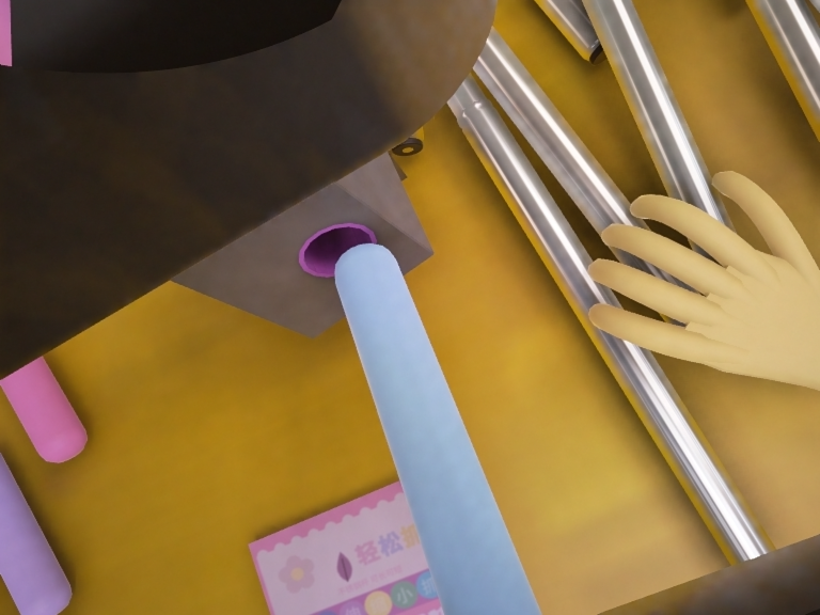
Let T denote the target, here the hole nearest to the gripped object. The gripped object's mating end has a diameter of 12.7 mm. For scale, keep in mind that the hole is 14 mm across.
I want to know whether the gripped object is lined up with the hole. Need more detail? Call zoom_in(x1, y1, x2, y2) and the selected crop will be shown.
zoom_in(70, 210, 440, 580)
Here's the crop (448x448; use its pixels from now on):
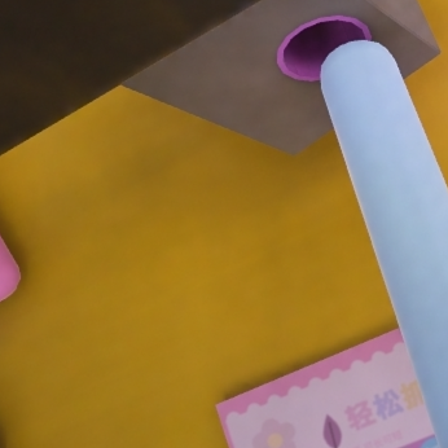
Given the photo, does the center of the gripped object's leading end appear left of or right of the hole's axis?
right
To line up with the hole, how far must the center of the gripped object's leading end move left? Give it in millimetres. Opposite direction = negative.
3.8
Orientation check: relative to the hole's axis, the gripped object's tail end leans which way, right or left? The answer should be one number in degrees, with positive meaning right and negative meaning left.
-0.7
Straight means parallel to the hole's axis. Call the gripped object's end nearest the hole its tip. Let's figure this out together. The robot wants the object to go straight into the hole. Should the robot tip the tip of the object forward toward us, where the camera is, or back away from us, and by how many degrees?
Forward toward us, 3.7 degrees.
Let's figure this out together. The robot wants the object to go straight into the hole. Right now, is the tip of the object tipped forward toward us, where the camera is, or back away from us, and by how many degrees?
Back away from us, 3.7 degrees.
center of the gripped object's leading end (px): (354, 62)
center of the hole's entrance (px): (324, 49)
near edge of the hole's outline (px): (314, 23)
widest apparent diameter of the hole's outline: 85 px
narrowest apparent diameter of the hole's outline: 52 px
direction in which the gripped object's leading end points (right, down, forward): [-0.31, -0.76, 0.57]
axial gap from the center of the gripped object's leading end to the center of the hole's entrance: 4.3 mm
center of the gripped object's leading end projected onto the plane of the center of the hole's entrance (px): (346, 43)
